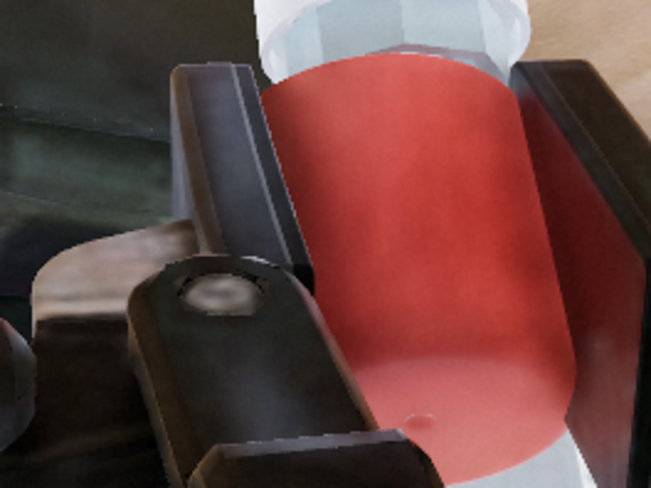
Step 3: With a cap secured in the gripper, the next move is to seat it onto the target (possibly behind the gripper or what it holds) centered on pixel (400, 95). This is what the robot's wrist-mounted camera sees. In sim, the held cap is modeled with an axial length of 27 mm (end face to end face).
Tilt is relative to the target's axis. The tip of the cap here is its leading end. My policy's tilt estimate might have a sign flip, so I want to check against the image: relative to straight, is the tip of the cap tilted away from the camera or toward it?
The tip is tilted away from the camera.

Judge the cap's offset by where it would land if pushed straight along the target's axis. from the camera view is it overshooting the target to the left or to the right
to the left

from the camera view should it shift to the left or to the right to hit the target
to the right

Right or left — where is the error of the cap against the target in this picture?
Left

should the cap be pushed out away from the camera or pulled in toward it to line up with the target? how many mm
pulled in toward the camera, 2.7 mm

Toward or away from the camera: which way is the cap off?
Away from the camera

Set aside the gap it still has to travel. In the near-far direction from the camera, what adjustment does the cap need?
Move it nearer the camera.

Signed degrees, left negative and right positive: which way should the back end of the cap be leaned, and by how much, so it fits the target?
-2°

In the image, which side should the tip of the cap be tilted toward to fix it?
Right
